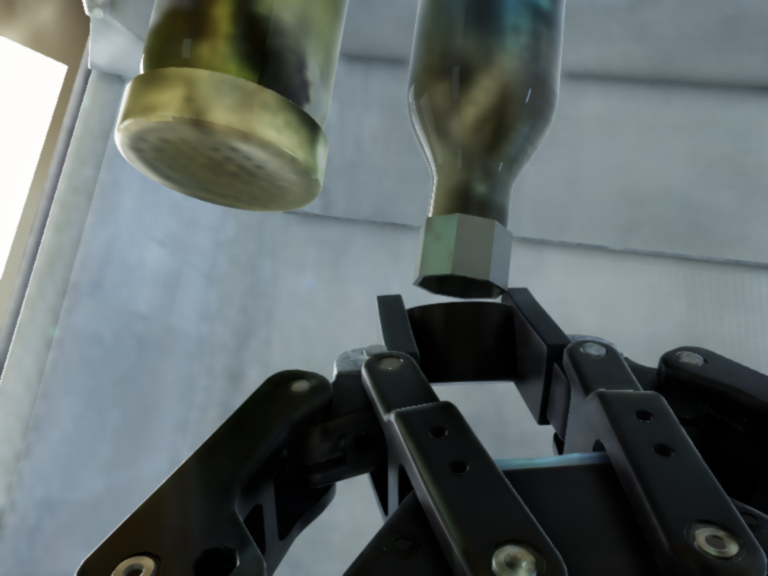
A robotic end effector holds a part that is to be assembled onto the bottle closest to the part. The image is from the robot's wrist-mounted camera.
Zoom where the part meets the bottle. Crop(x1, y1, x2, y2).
crop(380, 240, 580, 440)
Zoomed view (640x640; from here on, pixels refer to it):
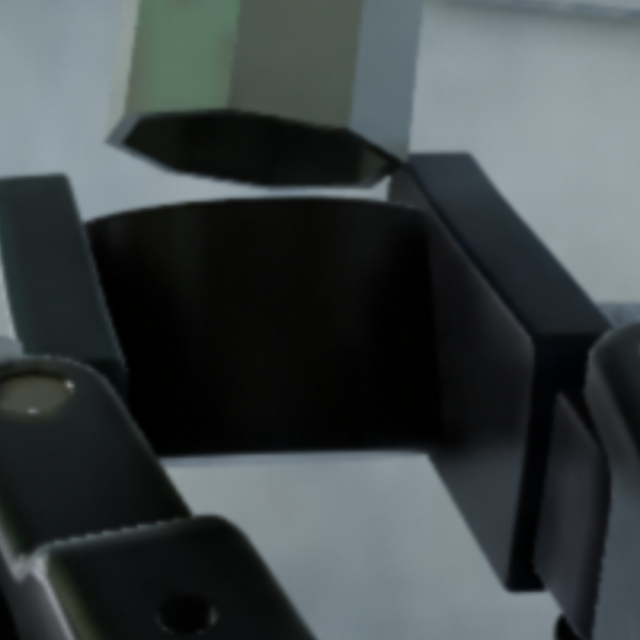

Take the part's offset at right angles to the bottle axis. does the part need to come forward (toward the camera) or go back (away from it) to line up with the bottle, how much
forward, 3.5 mm

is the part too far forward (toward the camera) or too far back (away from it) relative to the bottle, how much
too far back, 3.5 mm

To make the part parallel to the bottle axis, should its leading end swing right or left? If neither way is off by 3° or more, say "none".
Right

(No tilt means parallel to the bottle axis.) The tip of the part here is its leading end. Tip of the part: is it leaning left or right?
Left.

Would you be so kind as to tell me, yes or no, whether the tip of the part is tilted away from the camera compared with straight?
No

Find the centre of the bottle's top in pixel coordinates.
(251, 154)

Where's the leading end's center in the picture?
(245, 223)

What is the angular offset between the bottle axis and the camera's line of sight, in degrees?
75.7°

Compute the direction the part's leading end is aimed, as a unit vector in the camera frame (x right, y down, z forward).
[-0.04, -0.98, 0.18]

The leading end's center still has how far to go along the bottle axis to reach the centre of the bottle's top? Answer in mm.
5.3 mm

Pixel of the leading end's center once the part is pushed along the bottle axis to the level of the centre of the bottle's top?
(251, 164)

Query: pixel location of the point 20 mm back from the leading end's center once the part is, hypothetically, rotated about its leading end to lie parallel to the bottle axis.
(219, 458)
